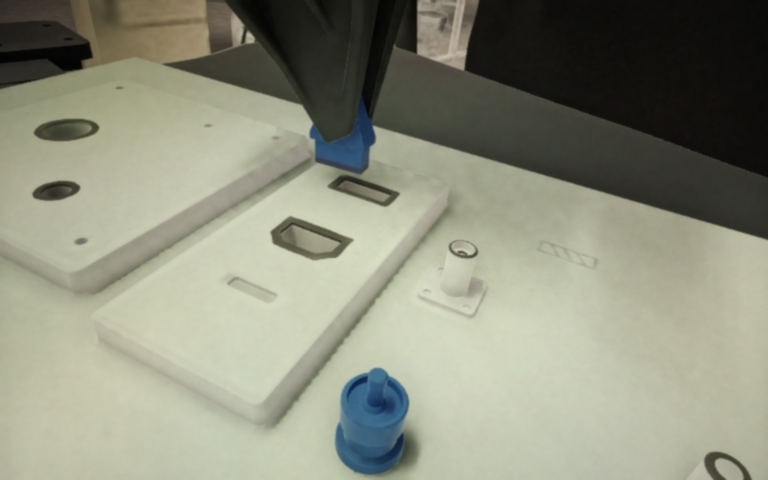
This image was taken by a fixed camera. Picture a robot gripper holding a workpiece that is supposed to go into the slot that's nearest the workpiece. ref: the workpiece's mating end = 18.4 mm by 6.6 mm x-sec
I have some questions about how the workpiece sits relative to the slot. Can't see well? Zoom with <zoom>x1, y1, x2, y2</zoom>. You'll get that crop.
<zoom>240, 120, 420, 300</zoom>
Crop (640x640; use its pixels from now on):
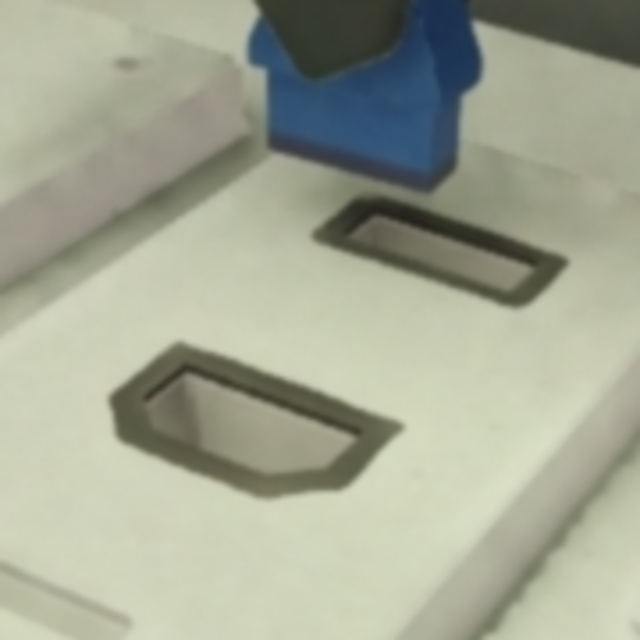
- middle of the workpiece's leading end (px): (361, 159)
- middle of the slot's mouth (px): (440, 248)
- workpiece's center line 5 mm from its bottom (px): (363, 114)
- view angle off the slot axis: 61 degrees
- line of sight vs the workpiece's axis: 64 degrees
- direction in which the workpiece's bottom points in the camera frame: [-0.08, 0.82, 0.57]
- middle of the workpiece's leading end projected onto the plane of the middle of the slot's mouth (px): (358, 215)
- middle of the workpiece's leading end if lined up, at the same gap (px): (446, 191)
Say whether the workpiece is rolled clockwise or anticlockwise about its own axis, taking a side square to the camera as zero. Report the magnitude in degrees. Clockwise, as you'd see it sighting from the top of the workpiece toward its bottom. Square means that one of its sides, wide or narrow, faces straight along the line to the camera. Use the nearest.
clockwise, 27 degrees
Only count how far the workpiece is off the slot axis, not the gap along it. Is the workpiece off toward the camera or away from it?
away
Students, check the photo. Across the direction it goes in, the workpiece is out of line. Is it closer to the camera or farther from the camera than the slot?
Farther
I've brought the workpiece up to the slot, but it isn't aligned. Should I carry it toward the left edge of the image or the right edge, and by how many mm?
The right edge, 9 mm
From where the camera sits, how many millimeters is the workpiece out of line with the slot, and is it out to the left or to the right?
9 mm, to the left
